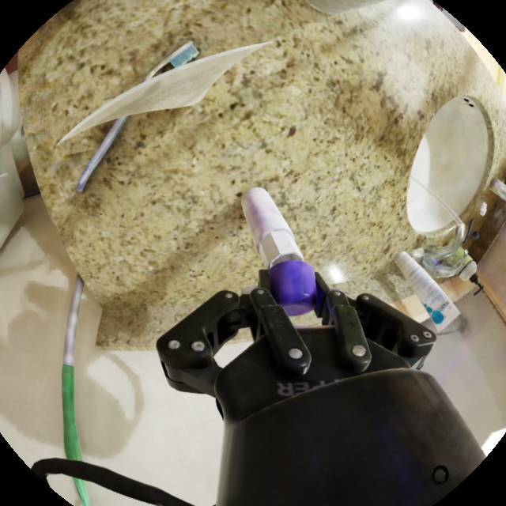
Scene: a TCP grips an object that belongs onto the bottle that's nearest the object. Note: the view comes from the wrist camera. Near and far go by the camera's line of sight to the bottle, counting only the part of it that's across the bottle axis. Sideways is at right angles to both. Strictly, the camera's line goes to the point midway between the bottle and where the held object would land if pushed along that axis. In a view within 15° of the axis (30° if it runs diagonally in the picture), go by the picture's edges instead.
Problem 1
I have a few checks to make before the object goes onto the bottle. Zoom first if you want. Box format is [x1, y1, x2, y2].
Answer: [230, 230, 330, 330]
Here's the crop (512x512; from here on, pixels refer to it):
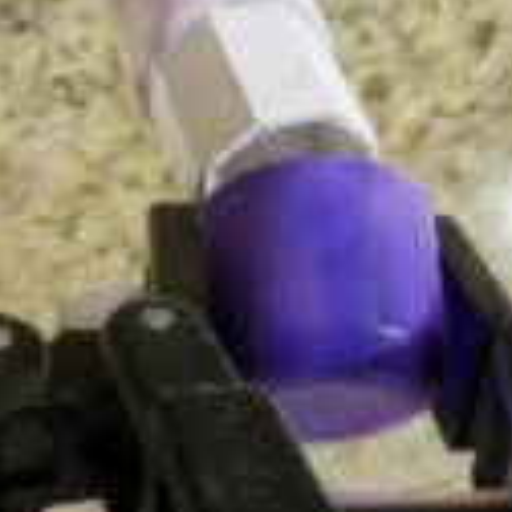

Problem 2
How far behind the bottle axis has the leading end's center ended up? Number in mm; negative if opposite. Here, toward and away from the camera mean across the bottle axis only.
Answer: 1

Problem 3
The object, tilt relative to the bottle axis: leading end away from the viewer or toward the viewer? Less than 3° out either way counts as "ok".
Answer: Toward

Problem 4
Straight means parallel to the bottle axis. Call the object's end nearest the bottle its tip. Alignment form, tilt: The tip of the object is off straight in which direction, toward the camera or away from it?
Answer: The tip is off straight by 6° toward the camera.
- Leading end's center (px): [310, 216]
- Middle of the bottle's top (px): [287, 187]
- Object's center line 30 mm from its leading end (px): [324, 404]
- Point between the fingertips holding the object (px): [296, 257]
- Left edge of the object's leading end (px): [195, 236]
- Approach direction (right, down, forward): [-0.22, -0.66, 0.72]
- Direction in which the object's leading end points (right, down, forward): [0.02, -0.81, 0.58]
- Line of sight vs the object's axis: 60°
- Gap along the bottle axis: 6 mm
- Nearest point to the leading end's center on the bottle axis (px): [300, 217]
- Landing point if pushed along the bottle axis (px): [296, 186]
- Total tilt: 18°
